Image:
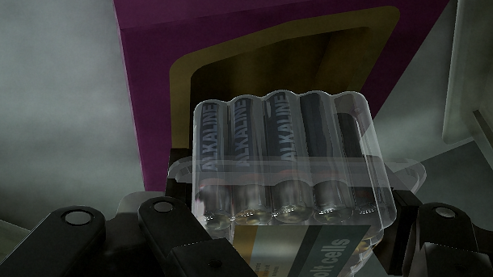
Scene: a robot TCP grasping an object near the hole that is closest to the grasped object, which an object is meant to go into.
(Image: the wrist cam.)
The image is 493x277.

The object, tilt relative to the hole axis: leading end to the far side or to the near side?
far side
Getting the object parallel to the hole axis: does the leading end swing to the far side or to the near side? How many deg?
11 degrees to the near side
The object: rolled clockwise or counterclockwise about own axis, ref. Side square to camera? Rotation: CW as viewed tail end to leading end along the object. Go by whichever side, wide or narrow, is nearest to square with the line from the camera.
clockwise
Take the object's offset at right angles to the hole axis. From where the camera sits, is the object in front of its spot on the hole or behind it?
behind
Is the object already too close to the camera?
No
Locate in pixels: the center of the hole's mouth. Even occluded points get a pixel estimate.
(270, 104)
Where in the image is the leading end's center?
(269, 148)
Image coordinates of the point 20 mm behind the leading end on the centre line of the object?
(274, 197)
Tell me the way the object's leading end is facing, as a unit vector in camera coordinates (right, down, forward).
[-0.01, -0.79, 0.61]
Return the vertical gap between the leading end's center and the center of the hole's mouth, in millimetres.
13.1
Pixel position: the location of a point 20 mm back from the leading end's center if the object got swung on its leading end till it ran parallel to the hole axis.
(288, 198)
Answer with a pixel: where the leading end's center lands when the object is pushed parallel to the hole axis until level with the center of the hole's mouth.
(258, 118)
